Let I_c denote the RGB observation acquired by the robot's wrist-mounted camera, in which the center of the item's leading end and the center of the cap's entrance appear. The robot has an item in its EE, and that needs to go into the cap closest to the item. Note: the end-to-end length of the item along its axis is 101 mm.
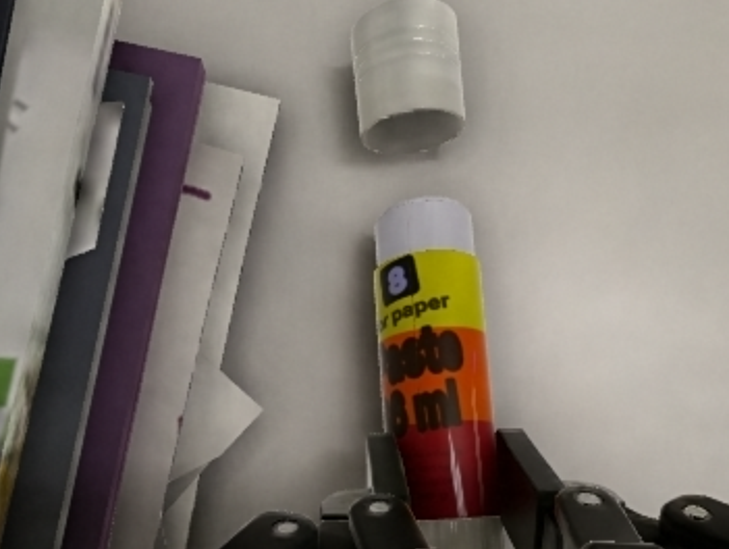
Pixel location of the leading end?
(421, 215)

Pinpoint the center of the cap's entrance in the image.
(412, 133)

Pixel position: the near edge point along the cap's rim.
(410, 111)

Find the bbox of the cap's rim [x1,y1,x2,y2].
[364, 109, 461, 153]

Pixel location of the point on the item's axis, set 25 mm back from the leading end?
(428, 302)

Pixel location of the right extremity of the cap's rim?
(462, 125)

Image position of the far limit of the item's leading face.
(423, 233)

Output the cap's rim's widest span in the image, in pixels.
99

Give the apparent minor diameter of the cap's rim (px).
41

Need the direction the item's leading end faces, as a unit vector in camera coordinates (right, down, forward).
[-0.06, -0.99, 0.13]

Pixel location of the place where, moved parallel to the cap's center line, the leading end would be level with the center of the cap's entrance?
(414, 135)

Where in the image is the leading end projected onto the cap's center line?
(420, 214)

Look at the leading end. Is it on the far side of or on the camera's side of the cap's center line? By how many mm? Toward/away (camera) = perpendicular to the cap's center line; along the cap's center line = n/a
1.6 mm to the far side

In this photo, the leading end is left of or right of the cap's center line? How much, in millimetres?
0.4 mm right

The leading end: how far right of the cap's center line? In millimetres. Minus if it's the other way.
0.4

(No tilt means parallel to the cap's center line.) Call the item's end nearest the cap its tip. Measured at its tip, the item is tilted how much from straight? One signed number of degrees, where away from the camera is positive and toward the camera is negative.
+8°

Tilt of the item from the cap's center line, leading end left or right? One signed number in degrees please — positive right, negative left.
1

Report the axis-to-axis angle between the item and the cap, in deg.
9
